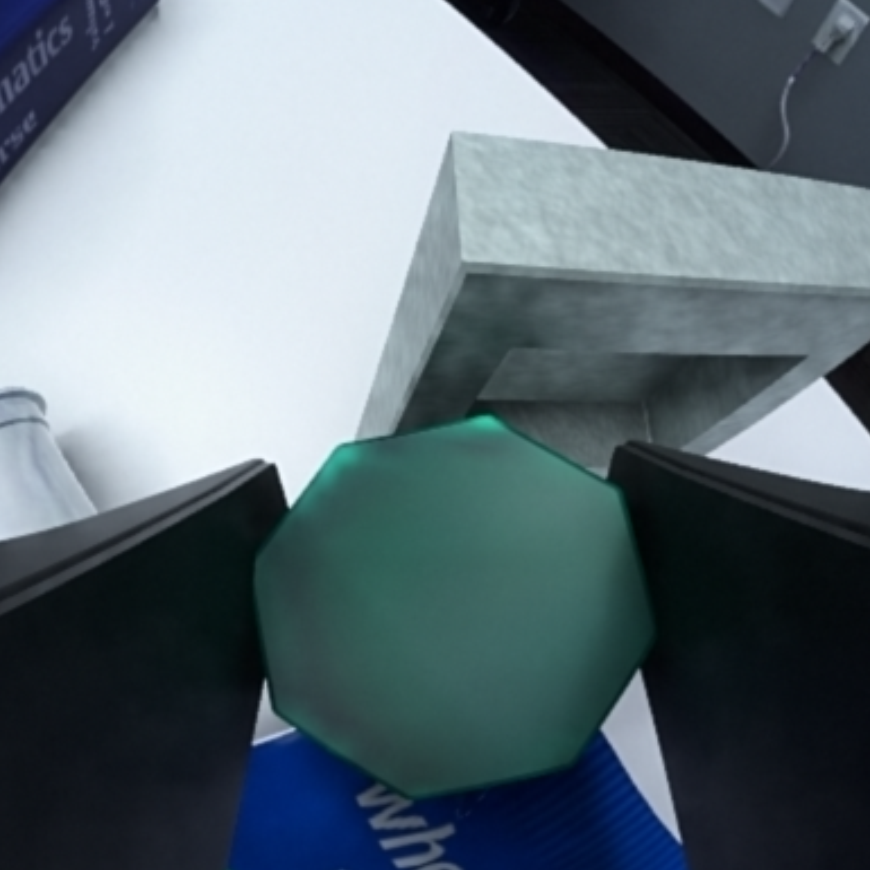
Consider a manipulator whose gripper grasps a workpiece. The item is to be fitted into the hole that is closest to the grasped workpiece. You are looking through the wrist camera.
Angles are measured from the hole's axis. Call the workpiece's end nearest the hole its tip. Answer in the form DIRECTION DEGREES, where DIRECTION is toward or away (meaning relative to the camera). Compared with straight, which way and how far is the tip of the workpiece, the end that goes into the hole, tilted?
toward 6
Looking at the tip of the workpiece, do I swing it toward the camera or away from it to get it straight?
Away
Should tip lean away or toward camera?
away
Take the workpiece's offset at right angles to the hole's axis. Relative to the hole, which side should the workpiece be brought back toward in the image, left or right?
Right
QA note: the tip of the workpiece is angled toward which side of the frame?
Left
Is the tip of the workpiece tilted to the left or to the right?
The tip is tilted to the left.
